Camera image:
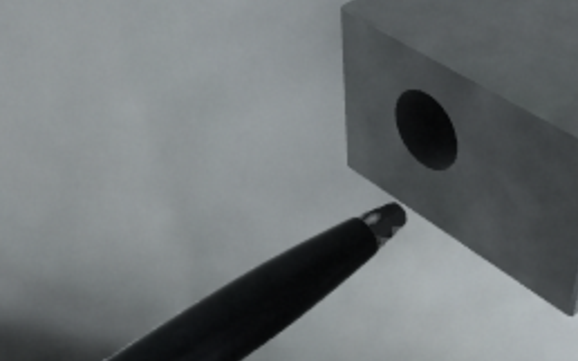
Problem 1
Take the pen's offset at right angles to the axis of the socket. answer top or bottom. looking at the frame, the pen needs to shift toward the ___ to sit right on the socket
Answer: top
